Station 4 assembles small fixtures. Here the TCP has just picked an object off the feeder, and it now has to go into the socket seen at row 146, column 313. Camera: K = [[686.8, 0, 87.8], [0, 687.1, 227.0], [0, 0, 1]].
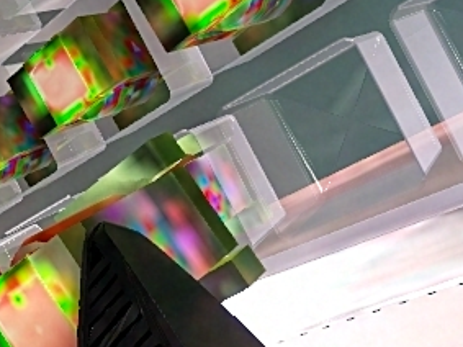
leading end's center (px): (174, 228)
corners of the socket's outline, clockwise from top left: (211, 112), (350, 32), (431, 185), (281, 244)
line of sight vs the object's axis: 33°
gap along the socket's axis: 41 mm
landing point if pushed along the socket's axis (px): (243, 181)
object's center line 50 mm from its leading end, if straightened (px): (37, 321)
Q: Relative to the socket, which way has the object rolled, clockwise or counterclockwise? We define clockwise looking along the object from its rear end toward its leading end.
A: counterclockwise
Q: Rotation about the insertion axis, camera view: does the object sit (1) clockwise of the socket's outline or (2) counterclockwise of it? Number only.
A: 2
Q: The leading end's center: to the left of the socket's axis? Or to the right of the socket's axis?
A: left
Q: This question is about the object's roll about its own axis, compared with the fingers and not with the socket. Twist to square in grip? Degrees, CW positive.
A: +6°
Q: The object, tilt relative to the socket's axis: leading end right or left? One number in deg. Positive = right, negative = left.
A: -1
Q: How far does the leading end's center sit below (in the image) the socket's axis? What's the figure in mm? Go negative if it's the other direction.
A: 13
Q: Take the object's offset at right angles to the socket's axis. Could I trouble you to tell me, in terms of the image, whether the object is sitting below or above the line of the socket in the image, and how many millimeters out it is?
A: Below, 13 mm
